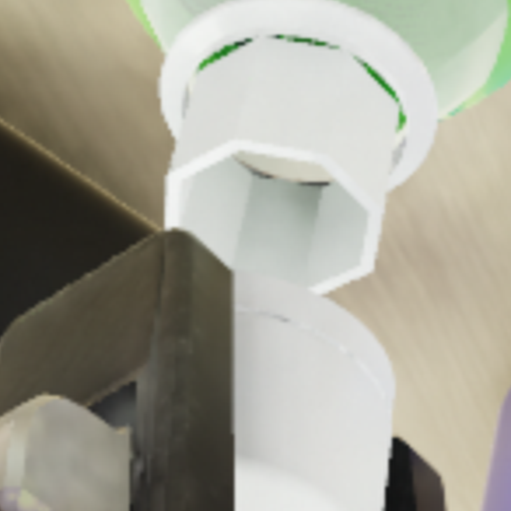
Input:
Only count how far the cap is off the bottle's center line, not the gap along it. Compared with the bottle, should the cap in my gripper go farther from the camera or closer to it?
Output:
It should go farther from the camera.

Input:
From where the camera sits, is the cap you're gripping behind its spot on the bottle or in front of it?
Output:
In front

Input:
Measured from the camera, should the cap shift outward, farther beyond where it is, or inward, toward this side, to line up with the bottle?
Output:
Outward
